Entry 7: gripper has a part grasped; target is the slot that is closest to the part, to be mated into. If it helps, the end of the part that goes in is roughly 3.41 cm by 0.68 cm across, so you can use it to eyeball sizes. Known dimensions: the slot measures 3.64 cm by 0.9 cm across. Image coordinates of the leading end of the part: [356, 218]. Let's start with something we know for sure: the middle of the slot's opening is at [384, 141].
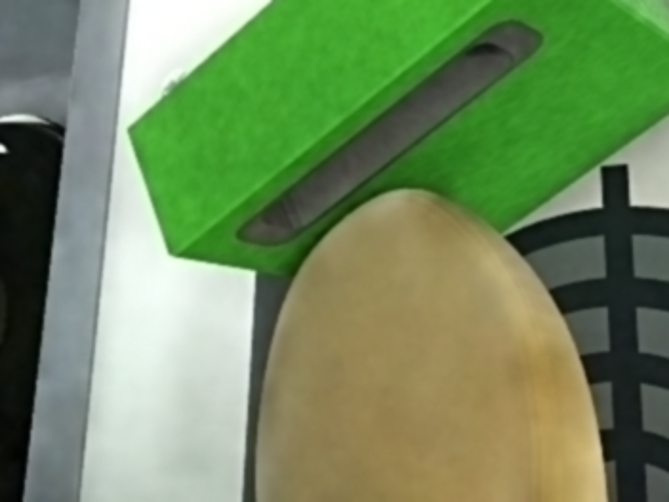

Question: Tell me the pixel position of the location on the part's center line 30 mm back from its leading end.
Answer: [415, 454]
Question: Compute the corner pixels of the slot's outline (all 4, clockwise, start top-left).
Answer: [252, 221], [483, 37], [521, 58], [298, 231]
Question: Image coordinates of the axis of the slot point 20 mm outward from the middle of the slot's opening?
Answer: [461, 294]
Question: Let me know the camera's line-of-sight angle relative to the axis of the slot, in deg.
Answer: 63 deg
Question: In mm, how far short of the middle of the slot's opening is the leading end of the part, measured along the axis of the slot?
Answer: 1 mm
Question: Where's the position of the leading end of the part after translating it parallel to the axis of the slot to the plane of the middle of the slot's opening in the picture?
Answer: [351, 209]
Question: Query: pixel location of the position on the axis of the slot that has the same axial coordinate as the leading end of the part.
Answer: [389, 151]
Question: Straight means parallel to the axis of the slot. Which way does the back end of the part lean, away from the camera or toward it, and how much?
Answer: Toward the camera, 11 degrees.
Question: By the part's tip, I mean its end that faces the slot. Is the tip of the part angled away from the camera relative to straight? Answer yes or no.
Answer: yes
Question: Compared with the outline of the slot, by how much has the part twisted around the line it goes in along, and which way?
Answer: Anticlockwise, 7°.
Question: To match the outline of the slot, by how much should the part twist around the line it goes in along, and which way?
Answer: Clockwise, 7°.
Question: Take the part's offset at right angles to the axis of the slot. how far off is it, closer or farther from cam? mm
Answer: farther, 13 mm
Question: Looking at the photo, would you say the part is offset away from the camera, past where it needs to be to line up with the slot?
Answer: Yes
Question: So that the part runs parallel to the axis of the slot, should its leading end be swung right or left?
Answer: left
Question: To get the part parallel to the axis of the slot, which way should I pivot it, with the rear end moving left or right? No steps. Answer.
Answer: right
